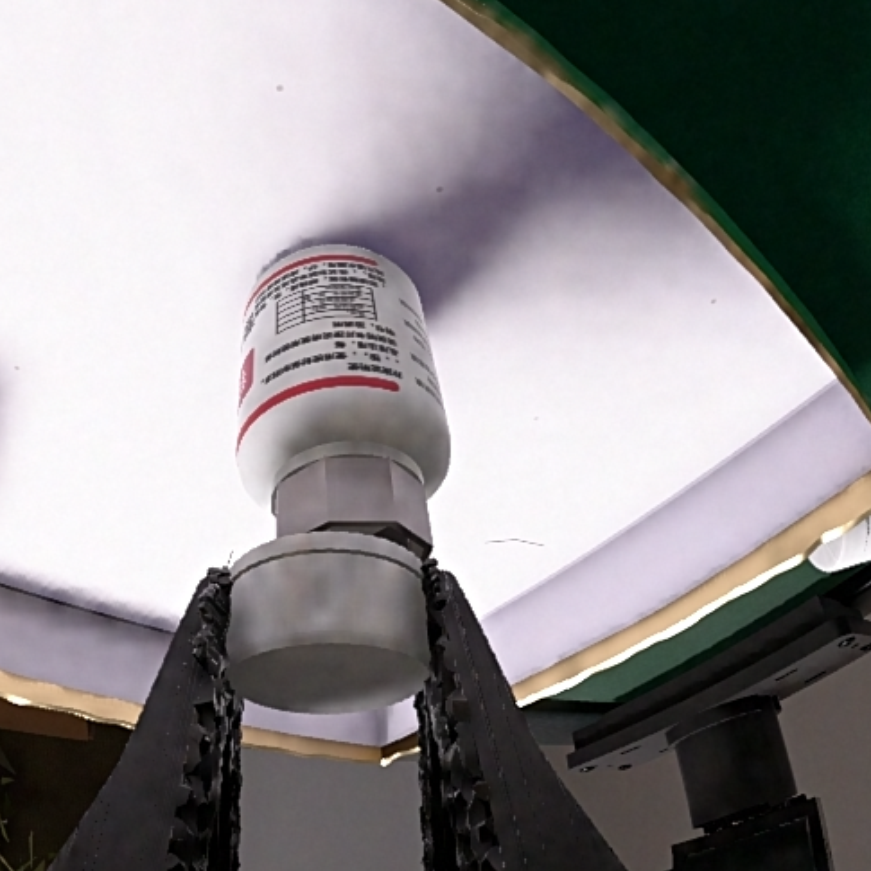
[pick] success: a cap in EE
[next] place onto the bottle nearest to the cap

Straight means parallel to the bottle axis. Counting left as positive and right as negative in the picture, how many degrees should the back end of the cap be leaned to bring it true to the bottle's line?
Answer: -2°

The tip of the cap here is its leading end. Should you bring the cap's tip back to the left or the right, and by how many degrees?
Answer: The left, 2°

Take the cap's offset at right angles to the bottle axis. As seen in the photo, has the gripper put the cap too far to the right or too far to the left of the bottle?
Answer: It has put it too far to the left.

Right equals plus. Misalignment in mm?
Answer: -4.1 mm
